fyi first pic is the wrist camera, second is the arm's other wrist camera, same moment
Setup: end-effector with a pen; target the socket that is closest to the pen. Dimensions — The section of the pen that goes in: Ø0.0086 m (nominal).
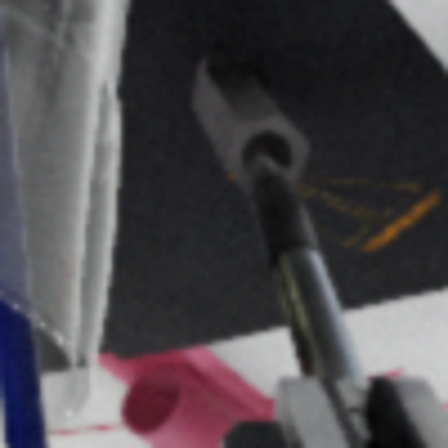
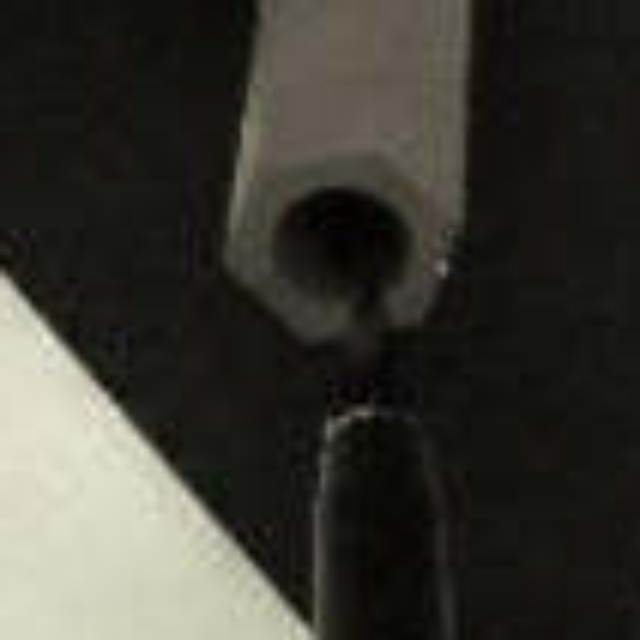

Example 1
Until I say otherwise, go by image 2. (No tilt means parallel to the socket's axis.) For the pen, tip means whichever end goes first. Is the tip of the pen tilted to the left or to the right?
The tip is tilted to the left.
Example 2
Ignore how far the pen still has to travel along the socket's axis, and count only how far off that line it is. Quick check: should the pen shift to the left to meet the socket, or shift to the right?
It should shift to the left.
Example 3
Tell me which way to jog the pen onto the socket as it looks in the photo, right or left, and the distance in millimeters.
Left, 2.2 millimeters
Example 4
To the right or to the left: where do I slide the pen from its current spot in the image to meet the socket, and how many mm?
To the left, 2.2 mm
